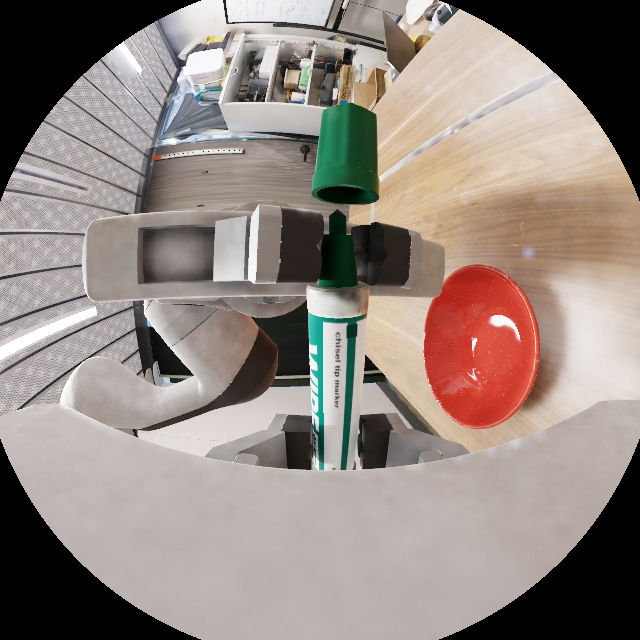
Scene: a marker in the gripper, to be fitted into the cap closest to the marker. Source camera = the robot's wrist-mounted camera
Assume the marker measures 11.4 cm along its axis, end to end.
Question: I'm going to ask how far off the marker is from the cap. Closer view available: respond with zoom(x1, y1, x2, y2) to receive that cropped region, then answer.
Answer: zoom(250, 160, 440, 350)
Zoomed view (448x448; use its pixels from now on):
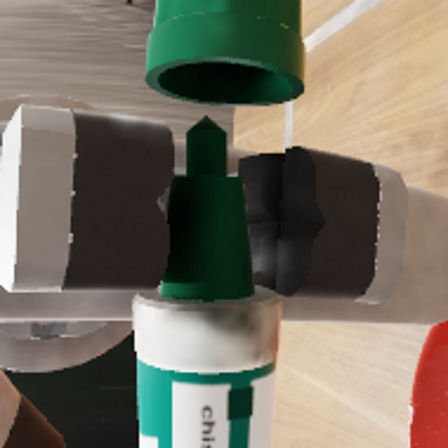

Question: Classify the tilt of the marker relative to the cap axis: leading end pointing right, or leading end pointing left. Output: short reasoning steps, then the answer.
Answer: Leading end at [206, 115]
30 mm back along its center line: [206, 375]
If it were straight, that would be at [188, 382]
The difference has a component of 17.7 px right
At about 8.67 px/mm, that's 17.7 / 8.67 = 2.0 mm
Its rear end leans asin(2.0 / 30) = 4° that way, so its leading end points left
=> Left

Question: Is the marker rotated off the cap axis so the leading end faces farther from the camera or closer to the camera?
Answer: Closer

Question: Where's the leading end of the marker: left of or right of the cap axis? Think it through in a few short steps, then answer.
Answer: Leading end at [206, 115], cap at [224, 85]
Gap along the axis ≈ 3.8 mm
Pushed straight in, it lands at [207, 83]
Its miss has a component of 17.0 px left
Scale that way ≈ 9.08 px/mm
Offset = 17.0 / 9.08 = 1.9 mm
=> Left
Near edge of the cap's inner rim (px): [227, 62]
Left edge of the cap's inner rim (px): [157, 81]
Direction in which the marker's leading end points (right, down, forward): [-0.02, -0.95, -0.32]
